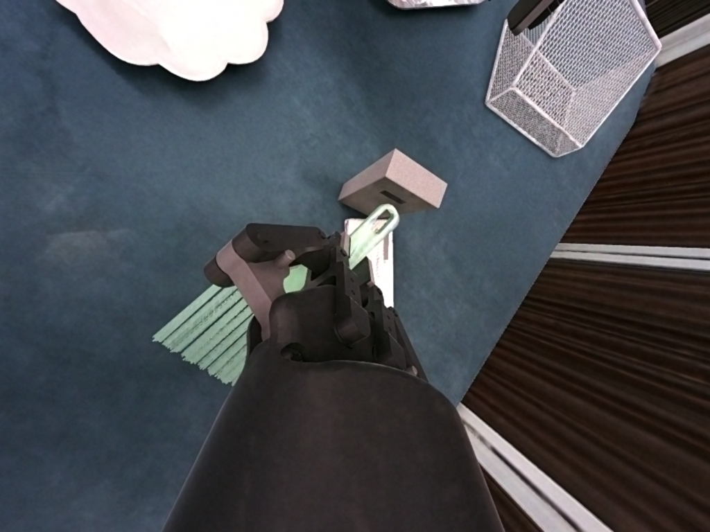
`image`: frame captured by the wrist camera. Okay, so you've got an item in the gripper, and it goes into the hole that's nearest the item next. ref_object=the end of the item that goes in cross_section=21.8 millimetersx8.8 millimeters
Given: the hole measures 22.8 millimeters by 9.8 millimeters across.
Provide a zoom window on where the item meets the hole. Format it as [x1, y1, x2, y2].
[320, 150, 450, 280]
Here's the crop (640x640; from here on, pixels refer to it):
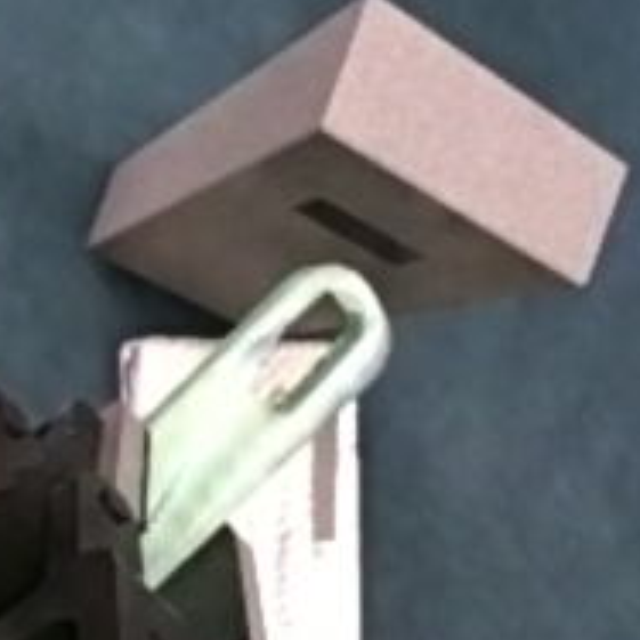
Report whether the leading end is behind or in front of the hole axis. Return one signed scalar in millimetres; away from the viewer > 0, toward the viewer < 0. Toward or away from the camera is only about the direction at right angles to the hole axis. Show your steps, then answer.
Leading end at (365, 294), hole at (359, 233)
Gap along the axis ≈ 9.4 mm
Pushed straight in, it lands at (383, 242)
Its miss has a component of 1.2 px away from the viewer
Scale that way ≈ 2.2 px/mm
Offset = 1.2 / 2.2 = 0.5 mm
=> +0.5
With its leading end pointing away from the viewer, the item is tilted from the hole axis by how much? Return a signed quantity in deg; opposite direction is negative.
+4
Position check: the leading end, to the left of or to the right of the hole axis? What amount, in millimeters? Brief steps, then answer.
Leading end at (365, 294), hole at (359, 233)
Gap along the axis ≈ 9.4 mm
Pushed straight in, it lands at (383, 242)
Its miss has a component of 26.1 px to the right
Scale that way ≈ 5.87 px/mm
Offset = 26.1 / 5.87 = 4.4 mm
=> Right, 4.4 mm
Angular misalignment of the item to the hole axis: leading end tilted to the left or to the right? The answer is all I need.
Right
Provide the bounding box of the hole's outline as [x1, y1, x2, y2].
[291, 196, 427, 266]
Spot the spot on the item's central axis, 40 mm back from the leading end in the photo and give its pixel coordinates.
(196, 454)
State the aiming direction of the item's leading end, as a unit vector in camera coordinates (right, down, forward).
[0.72, -0.69, 0.05]
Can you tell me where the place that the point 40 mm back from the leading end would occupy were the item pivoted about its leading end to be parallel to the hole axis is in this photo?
(285, 513)
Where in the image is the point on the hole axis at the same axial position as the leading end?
(341, 284)
